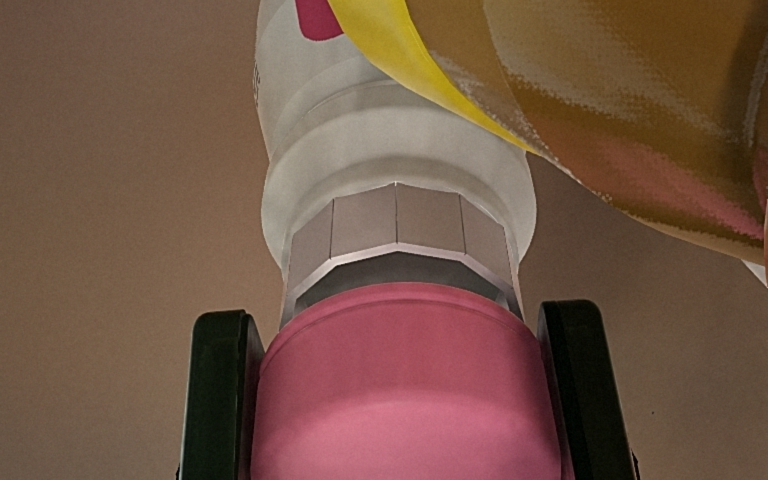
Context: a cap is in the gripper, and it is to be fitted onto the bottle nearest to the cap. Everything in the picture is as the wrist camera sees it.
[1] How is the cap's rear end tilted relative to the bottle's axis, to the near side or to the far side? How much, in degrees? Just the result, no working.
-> 1° to the near side
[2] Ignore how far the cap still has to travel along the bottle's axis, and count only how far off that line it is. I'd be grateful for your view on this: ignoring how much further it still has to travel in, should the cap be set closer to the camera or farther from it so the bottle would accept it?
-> closer
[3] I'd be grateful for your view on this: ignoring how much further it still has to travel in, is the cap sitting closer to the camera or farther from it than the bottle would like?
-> farther
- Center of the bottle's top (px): (401, 336)
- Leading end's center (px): (403, 382)
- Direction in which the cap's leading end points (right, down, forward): [-0.01, -0.64, 0.76]
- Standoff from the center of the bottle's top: 3.4 mm
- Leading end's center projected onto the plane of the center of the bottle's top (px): (402, 364)
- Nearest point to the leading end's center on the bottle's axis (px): (401, 354)
